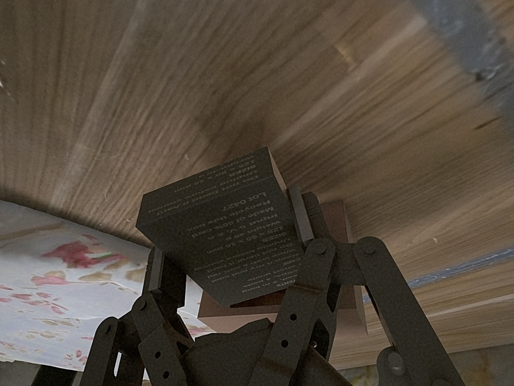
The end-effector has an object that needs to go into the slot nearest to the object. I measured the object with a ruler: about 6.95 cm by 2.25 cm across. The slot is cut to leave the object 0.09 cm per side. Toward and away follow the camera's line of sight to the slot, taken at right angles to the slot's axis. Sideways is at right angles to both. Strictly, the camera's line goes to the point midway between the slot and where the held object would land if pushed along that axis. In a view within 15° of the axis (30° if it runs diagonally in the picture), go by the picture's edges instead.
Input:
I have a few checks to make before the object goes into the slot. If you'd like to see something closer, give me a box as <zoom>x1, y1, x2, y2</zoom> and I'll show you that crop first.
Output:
<zoom>150, 150, 370, 370</zoom>
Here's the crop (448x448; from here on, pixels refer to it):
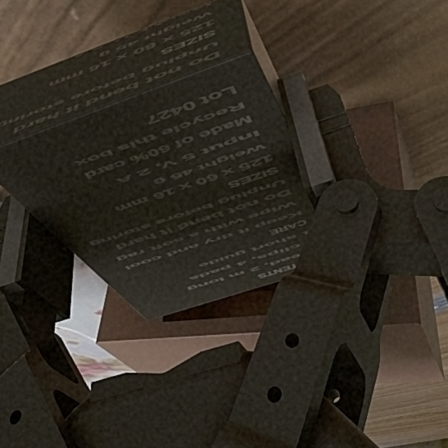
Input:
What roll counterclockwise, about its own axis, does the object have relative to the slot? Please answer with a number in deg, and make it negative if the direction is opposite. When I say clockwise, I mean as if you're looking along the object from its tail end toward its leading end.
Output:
12
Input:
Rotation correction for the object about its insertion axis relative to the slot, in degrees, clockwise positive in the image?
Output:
+12
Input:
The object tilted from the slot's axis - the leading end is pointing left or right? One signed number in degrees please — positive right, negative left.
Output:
-1
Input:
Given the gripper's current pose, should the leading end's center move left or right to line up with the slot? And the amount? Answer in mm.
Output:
Left, 0.1 mm
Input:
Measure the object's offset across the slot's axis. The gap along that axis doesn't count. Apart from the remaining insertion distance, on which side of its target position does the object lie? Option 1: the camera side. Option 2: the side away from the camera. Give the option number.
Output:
1
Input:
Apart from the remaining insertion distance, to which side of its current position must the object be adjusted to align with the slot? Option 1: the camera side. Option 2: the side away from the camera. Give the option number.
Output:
2
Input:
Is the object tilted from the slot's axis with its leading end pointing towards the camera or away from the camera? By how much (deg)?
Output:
Towards, 1°
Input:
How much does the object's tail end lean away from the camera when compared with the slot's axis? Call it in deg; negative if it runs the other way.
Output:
1
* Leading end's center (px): (241,260)
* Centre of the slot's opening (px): (257,281)
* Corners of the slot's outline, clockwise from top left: (171,259), (356,239), (361,308), (162,322)
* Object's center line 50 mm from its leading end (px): (179,174)
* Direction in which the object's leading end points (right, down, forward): [0.37, 0.65, 0.66]
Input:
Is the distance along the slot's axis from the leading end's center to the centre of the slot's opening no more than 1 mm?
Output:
No
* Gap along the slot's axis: 19.4 mm
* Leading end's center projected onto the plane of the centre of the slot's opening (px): (261,285)
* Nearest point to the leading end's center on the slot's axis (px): (238,256)
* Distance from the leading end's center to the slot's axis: 2.0 mm
